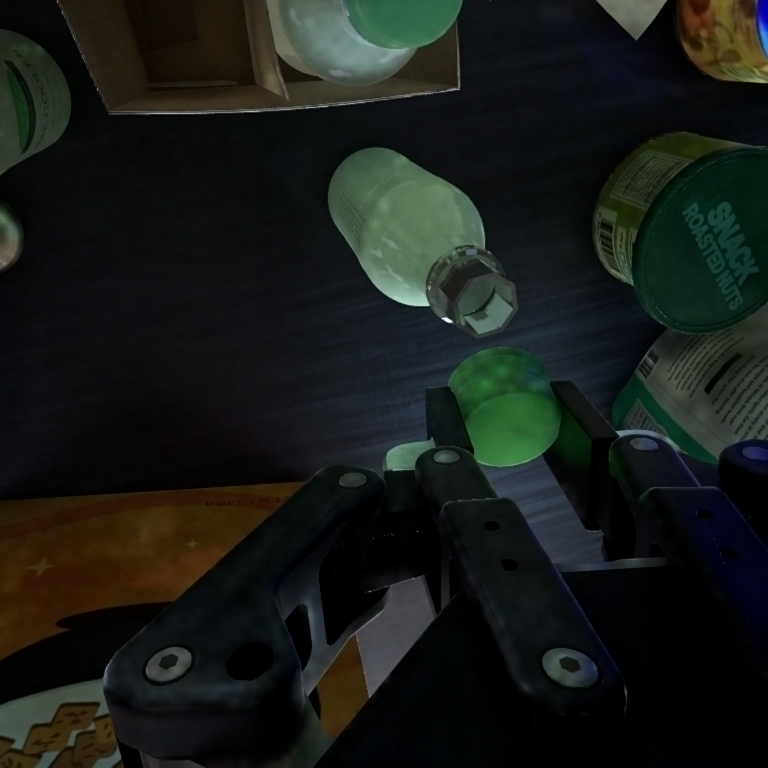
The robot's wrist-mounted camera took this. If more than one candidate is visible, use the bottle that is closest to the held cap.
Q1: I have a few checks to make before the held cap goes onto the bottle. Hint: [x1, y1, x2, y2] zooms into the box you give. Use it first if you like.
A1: [370, 230, 620, 480]
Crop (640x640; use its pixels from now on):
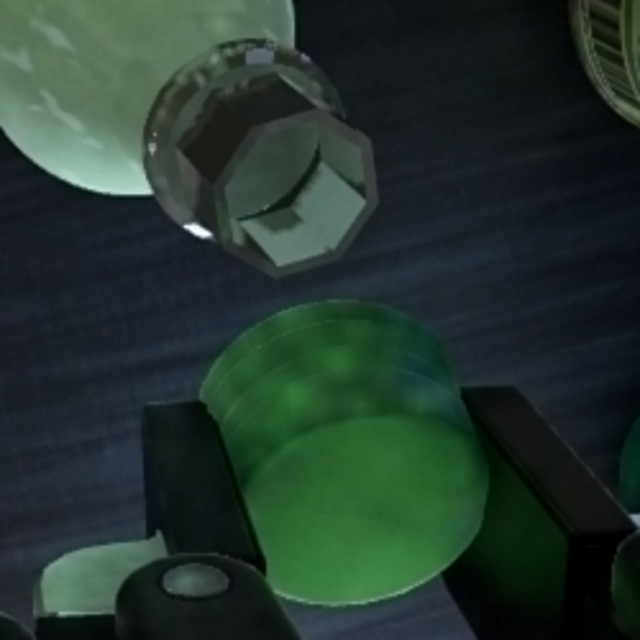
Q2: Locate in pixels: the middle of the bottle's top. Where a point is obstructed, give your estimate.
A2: (296, 195)
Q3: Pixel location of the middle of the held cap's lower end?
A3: (320, 394)
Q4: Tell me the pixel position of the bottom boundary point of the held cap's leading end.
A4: (306, 488)
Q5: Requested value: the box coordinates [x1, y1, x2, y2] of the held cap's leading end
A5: [195, 291, 444, 488]
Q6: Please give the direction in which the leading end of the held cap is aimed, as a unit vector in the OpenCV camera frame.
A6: [-0.07, -0.62, 0.78]
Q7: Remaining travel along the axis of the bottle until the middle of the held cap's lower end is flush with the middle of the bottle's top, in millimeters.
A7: 29.3 mm
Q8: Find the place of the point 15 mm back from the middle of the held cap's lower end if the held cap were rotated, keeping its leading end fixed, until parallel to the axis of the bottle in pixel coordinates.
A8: (378, 466)
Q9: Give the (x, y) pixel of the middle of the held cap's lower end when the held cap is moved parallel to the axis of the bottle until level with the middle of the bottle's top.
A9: (228, 281)
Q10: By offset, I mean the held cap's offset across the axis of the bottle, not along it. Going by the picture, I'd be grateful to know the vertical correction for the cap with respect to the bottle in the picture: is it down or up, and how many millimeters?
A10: Up, 10.1 mm
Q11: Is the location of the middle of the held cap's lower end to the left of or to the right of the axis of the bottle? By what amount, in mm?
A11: Left, 7.6 mm
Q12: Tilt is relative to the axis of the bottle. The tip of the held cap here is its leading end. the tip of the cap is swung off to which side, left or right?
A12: right
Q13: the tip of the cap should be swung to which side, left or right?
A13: left
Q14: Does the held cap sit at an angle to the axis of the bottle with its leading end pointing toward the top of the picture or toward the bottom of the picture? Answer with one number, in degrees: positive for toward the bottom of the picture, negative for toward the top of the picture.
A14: -11.0
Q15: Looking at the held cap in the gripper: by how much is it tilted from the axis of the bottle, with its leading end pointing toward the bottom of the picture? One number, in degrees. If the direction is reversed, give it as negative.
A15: -11.0
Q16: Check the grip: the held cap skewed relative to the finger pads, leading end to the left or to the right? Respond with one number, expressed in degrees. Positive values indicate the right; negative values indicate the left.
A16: -0.9
